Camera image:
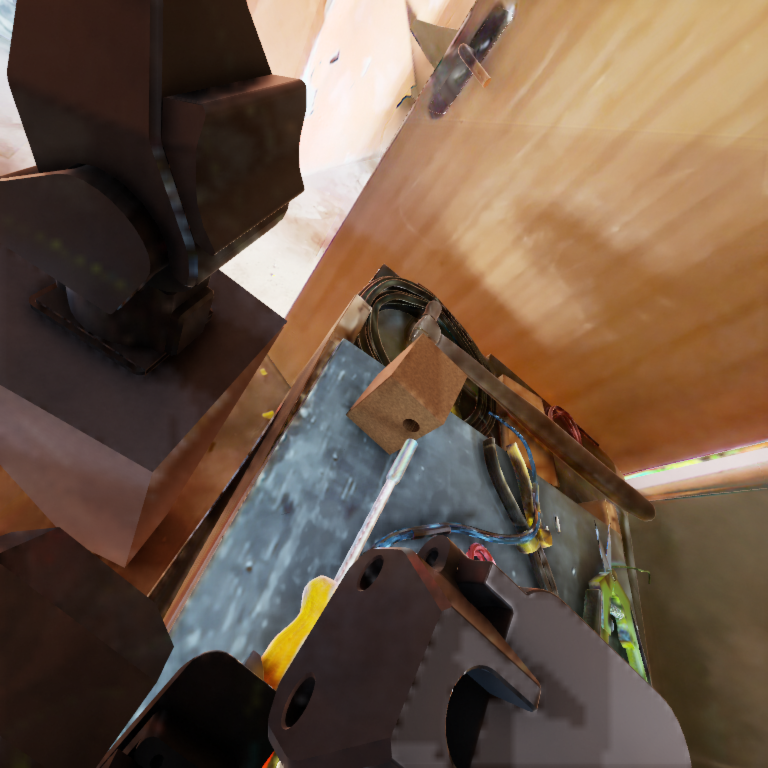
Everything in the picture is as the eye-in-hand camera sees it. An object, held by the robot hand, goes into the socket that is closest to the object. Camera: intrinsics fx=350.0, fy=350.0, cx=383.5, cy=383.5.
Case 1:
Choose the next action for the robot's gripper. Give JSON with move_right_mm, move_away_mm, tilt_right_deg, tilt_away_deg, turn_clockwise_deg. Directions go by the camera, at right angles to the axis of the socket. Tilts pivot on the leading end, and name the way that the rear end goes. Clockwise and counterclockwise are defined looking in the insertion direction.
{"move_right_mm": -6.2, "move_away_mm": -6.4, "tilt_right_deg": 0, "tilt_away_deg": 0, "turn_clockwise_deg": 0}
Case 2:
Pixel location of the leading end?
(412, 442)
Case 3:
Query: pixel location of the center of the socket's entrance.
(411, 425)
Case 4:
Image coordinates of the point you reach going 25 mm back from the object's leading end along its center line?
(396, 470)
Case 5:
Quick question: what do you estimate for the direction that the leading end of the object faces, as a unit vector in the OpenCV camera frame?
[0.44, -0.58, 0.68]
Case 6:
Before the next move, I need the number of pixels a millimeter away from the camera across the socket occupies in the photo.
1.0
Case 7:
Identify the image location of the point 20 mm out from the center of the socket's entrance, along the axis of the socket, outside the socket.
(398, 446)
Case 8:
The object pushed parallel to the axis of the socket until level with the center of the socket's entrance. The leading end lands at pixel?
(416, 435)
